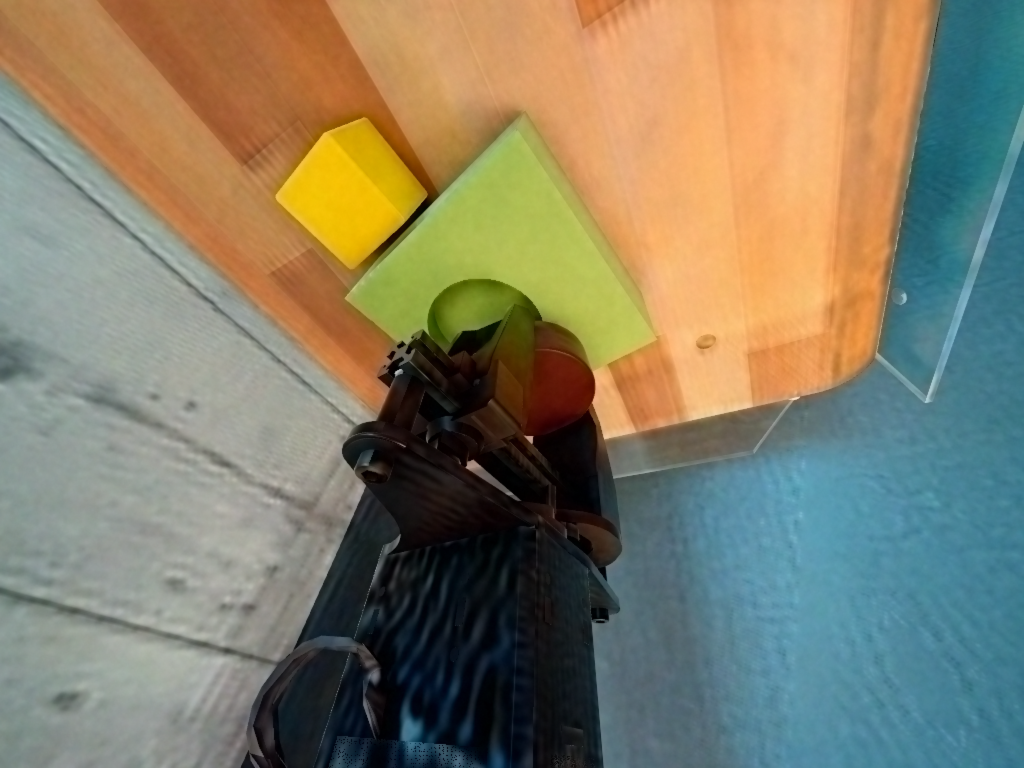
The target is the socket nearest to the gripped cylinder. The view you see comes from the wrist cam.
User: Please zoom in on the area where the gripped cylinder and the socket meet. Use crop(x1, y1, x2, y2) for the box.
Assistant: crop(300, 150, 660, 510)
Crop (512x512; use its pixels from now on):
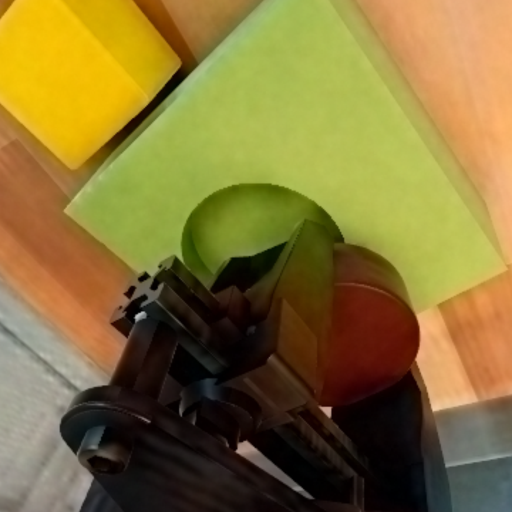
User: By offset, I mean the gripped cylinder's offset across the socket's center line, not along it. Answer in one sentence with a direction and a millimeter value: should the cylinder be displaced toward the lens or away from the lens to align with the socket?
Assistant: It should be displaced 10.1 mm toward the lens.
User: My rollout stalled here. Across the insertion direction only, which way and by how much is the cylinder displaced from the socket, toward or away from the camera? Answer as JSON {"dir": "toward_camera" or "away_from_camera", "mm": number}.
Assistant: {"dir": "away_from_camera", "mm": 10.1}
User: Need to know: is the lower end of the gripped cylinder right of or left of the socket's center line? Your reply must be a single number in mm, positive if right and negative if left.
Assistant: 18.4
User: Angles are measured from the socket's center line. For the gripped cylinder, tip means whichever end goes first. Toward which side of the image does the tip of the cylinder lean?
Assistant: Left
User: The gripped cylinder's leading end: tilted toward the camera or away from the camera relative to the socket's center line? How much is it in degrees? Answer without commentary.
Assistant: 4° away
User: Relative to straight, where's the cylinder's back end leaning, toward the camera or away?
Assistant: It's leaning toward the camera.
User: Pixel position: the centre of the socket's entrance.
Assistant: (264, 260)
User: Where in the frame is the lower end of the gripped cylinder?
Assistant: (329, 308)
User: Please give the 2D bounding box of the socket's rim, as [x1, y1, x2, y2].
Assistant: [181, 183, 347, 322]
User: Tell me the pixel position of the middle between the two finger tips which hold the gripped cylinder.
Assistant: (329, 315)
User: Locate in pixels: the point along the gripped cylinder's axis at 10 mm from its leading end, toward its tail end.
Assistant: (332, 333)
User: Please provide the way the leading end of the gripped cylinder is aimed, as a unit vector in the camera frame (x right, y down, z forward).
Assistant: [-0.05, -0.65, 0.76]
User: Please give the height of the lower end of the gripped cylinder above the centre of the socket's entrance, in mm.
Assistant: 2.8
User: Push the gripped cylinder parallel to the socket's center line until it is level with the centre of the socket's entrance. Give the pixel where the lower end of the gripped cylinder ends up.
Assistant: (329, 302)
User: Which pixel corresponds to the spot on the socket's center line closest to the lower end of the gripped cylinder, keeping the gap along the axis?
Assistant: (262, 267)
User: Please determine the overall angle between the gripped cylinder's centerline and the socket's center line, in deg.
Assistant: 8
